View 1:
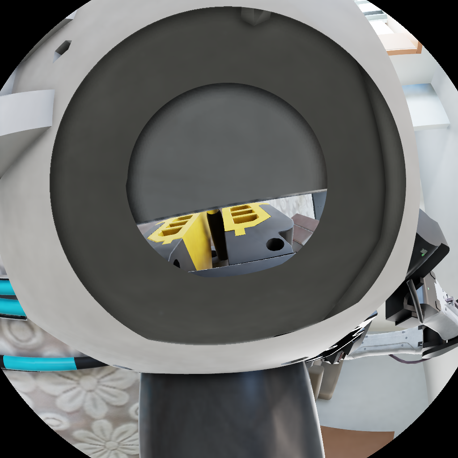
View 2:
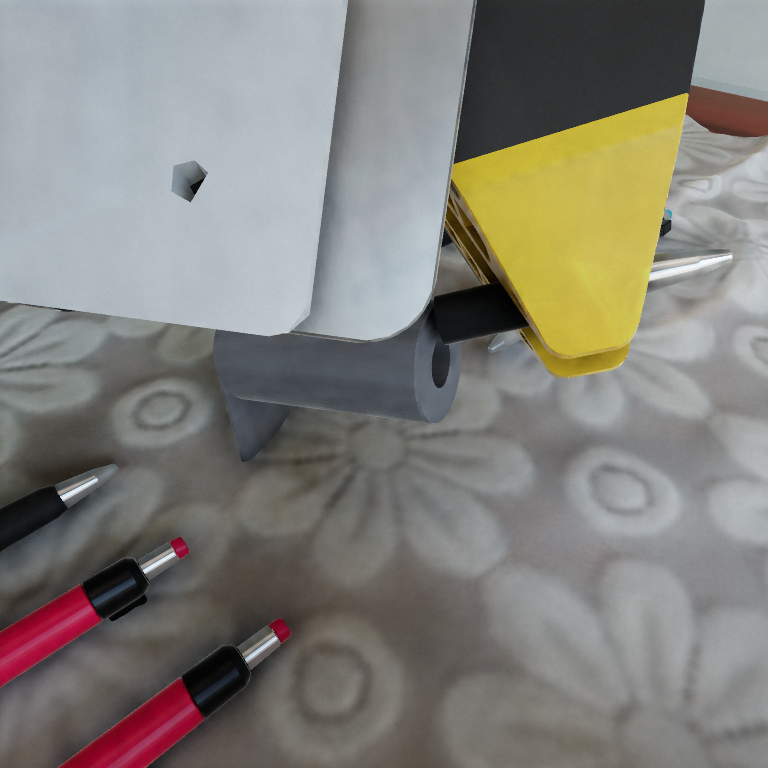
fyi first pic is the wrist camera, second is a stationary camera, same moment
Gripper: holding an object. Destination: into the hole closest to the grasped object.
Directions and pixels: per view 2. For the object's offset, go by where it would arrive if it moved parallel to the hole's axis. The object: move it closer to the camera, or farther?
Farther
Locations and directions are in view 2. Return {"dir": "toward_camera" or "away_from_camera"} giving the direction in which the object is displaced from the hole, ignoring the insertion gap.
{"dir": "toward_camera"}
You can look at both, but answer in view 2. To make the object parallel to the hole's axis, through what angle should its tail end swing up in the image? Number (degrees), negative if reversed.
-15
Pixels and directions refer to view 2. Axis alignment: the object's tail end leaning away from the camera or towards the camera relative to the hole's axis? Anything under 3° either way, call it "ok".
Away
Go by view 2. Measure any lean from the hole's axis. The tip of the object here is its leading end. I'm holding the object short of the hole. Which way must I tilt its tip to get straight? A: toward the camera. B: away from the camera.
B
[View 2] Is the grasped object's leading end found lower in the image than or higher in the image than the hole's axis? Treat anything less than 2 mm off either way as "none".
Higher
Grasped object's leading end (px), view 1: [224, 255]
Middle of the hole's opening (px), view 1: [211, 253]
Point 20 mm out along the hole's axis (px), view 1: [208, 230]
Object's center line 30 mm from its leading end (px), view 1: [215, 223]
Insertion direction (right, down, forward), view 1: [0.06, 0.93, 0.37]
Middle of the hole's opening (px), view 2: [441, 362]
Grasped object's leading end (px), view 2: [440, 320]
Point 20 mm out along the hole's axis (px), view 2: [529, 369]
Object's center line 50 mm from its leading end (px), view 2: [699, 262]
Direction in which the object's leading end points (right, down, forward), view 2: [-0.94, 0.19, 0.29]
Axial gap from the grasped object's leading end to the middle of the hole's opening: 2 mm
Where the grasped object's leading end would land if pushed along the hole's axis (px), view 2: [431, 320]
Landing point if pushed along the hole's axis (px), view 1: [224, 257]
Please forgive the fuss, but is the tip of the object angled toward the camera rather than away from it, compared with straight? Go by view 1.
No
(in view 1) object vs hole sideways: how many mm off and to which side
9 mm, right
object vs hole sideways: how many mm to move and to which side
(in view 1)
9 mm, left
